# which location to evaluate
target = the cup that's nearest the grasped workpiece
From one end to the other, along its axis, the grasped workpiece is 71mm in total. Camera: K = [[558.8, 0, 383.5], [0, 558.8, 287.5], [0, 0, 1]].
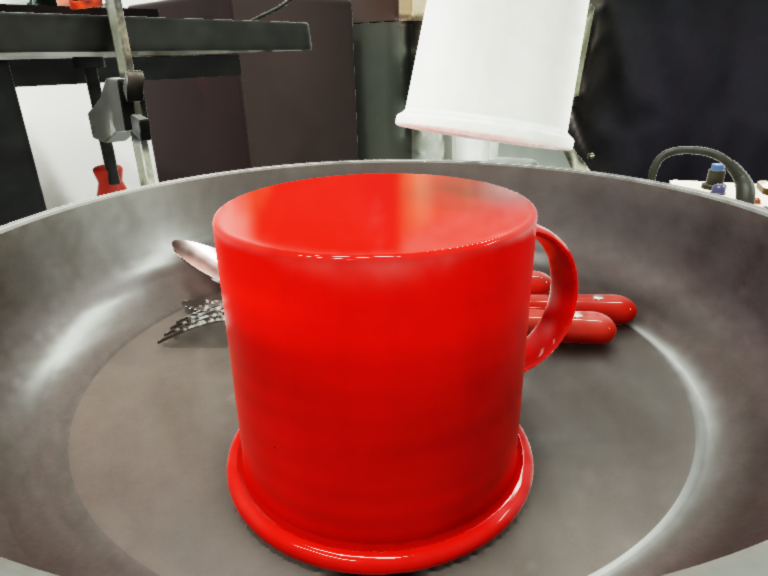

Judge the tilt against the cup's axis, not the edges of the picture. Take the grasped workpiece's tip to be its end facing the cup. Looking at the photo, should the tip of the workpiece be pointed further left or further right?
It should be pointed further right.

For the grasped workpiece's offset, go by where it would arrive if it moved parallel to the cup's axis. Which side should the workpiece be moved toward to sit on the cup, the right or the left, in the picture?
left

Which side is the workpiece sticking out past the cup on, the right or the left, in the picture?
right

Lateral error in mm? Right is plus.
27 mm

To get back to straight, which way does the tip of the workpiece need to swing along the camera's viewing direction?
Away from the camera

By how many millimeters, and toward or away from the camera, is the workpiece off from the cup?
13 mm away from the camera.
